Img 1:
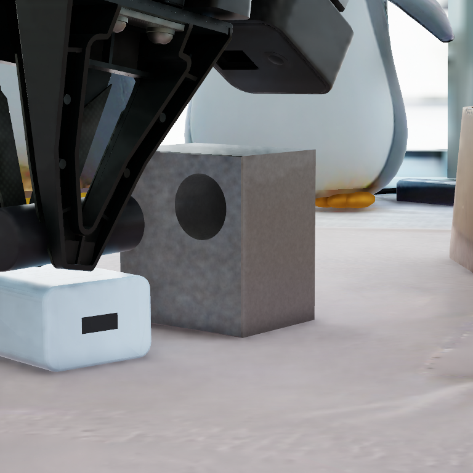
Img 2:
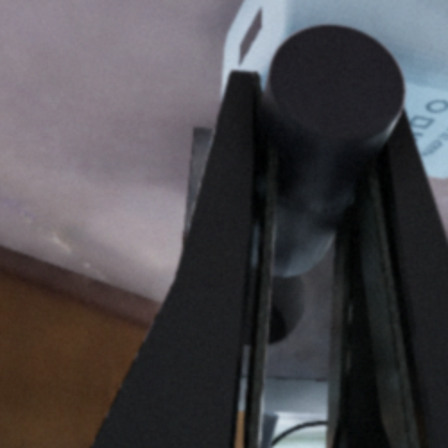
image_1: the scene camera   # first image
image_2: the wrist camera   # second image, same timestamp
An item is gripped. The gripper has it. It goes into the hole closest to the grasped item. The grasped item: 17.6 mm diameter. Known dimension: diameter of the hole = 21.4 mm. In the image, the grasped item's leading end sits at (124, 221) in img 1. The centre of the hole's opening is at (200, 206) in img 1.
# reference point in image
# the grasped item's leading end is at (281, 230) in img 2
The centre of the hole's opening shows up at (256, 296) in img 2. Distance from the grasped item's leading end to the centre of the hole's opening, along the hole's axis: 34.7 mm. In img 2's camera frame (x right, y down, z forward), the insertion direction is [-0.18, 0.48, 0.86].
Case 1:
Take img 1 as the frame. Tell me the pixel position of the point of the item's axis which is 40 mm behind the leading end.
(26, 236)
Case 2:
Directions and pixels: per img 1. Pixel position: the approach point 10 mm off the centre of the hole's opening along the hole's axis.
(179, 209)
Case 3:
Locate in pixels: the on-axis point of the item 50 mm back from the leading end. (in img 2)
(337, 82)
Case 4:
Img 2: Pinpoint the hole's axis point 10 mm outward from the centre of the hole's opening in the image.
(261, 282)
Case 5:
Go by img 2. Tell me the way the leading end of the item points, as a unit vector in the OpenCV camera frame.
[-0.19, 0.49, 0.85]
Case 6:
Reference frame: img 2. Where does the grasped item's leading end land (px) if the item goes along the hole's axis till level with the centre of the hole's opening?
(260, 289)
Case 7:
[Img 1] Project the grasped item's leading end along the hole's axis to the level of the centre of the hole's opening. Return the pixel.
(198, 211)
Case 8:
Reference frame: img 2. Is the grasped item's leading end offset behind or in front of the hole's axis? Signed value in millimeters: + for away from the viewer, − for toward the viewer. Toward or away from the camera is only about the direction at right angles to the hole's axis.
1.7
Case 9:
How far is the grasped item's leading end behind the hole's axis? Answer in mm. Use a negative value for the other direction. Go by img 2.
1.7
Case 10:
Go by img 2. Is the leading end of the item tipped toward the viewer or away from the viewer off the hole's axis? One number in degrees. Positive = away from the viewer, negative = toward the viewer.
-1
